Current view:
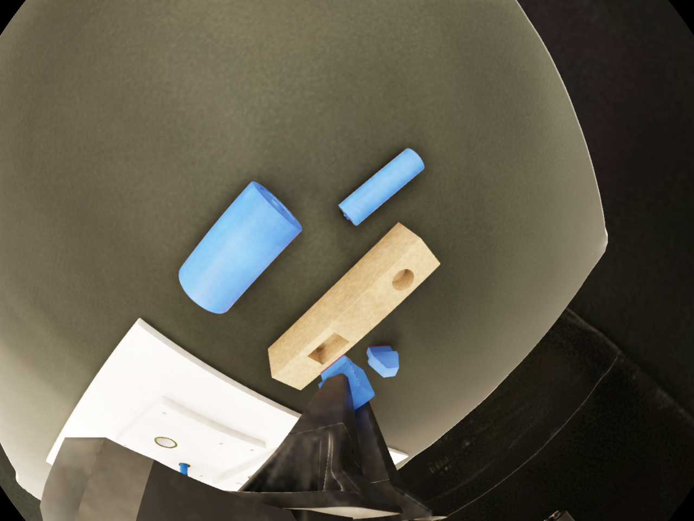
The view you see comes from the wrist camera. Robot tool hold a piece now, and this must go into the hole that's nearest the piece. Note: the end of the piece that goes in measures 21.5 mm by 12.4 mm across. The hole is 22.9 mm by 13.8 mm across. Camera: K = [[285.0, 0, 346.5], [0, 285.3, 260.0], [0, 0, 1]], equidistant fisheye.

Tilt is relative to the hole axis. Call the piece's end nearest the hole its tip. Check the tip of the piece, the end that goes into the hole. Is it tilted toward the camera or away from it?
Away from it
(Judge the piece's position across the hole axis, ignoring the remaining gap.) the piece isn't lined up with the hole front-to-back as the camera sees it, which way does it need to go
back, away from the camera
